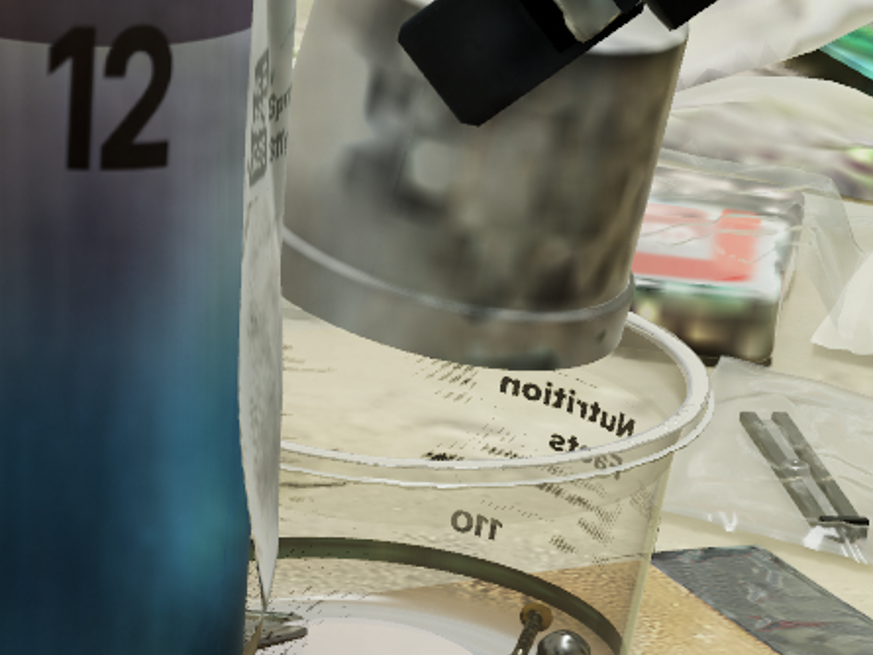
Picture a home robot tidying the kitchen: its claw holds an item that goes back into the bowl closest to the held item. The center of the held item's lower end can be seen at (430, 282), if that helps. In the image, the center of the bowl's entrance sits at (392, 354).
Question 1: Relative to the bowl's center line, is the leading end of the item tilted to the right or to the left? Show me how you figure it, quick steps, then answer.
Leading end at (430, 282)
20 mm back along its center line: (458, 180)
If it were straight, that would be at (441, 175)
The difference has a component of 17.7 px to the right
At about 5.68 px/mm, that's 17.7 / 5.68 = 3.1 mm
Its top leans asin(3.1 / 20) = 9° that way, so its leading end points to the left
=> Left
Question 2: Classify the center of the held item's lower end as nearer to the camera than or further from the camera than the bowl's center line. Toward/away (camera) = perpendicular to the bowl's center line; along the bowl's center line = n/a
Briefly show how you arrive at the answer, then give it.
Leading end at (430, 282), bowl at (392, 354)
Gap along the axis ≈ 17.5 mm
Pushed straight in, it lands at (420, 374)
Its miss has a component of 17.4 px nearer to the camera
Scale that way ≈ 1.81 px/mm
Offset = 17.4 / 1.81 = 9.6 mm
=> Nearer
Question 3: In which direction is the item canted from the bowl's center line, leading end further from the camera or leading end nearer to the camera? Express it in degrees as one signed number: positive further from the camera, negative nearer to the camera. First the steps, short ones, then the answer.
Leading end at (430, 282)
20 mm back along its center line: (458, 180)
If it were straight, that would be at (441, 175)
The difference has a component of 1.8 px nearer to the camera
At about 1.65 px/mm, that's 1.8 / 1.65 = 1.1 mm
Its top leans asin(1.1 / 20) = 3° that way, so its leading end points further from the camera
=> 3
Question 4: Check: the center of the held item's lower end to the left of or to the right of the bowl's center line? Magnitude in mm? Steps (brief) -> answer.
Leading end at (430, 282), bowl at (392, 354)
Gap along the axis ≈ 17.5 mm
Pushed straight in, it lands at (420, 374)
Its miss has a component of 30.5 px to the right
Scale that way ≈ 5.58 px/mm
Offset = 30.5 / 5.58 = 5.5 mm
=> Right, 5.5 mm
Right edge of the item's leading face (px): (622, 331)
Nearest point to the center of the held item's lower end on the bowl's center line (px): (401, 263)
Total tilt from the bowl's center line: 10°
